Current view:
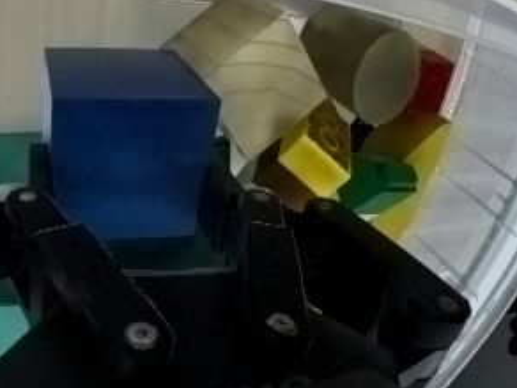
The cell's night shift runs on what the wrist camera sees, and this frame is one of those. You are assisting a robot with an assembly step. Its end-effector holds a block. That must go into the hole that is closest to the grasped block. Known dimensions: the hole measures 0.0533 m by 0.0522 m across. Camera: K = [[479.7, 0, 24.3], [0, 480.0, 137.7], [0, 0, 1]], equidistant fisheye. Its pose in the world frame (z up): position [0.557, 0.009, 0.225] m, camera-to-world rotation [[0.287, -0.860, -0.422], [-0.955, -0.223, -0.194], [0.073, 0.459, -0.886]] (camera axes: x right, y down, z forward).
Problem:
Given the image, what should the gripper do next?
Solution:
Twist the block 4 degrees counterclockwise, as seen from its tail end. Then push it straight in.
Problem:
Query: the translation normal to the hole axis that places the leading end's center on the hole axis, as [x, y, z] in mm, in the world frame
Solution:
[0.0, 0.0, -0.4]
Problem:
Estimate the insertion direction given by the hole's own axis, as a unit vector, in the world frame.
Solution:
[-0.96, -0.29, 0.00]
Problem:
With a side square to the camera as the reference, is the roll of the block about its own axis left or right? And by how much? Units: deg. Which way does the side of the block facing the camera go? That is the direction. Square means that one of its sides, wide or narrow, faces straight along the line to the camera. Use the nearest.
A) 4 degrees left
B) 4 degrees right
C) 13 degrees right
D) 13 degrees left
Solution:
C
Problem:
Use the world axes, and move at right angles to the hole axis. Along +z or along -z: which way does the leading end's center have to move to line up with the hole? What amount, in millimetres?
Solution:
-z, 0.4 mm
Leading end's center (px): [111, 197]
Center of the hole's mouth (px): [109, 209]
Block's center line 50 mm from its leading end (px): [123, 75]
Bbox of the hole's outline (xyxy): [36, 172, 194, 258]
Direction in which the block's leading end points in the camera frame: [0.00, 0.89, 0.46]
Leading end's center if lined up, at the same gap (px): [111, 196]
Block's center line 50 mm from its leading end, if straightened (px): [122, 74]
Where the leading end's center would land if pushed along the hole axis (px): [109, 210]
